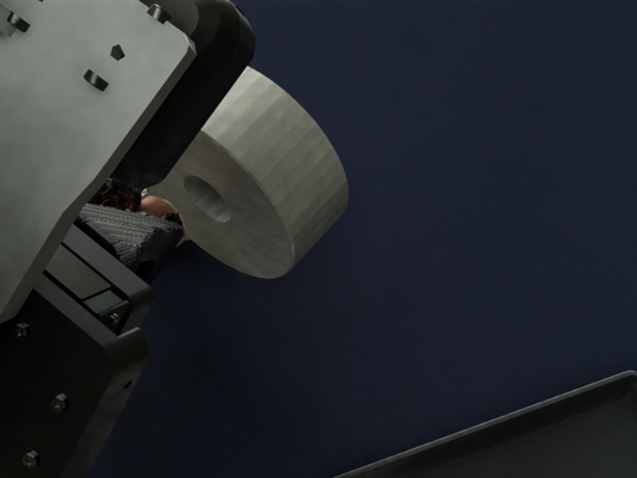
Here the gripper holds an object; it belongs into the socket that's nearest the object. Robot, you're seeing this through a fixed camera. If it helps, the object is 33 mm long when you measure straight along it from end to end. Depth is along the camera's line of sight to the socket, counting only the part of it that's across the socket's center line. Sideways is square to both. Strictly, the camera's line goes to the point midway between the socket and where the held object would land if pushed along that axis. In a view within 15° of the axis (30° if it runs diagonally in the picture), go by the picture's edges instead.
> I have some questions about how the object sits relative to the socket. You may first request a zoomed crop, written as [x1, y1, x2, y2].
[110, 140, 240, 270]
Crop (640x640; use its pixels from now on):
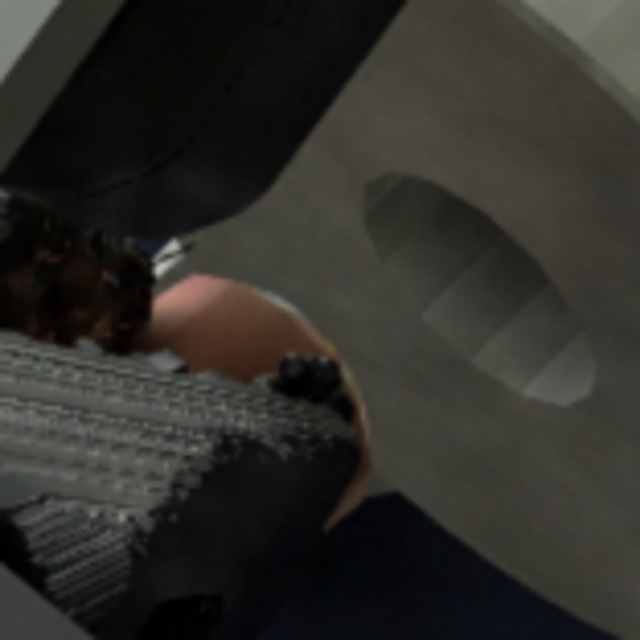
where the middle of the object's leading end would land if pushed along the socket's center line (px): [408, 258]
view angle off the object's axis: 59 degrees
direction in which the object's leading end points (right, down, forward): [0.61, -0.54, 0.58]
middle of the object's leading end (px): [292, 373]
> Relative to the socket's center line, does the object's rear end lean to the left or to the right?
left
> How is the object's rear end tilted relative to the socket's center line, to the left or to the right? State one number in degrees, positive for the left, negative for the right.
+6
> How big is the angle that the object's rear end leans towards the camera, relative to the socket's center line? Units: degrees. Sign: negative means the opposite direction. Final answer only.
+9
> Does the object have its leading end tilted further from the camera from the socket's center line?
yes
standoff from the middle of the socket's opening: 10.1 mm
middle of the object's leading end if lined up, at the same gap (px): [362, 406]
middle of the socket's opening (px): [478, 289]
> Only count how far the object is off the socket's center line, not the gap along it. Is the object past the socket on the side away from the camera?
Yes
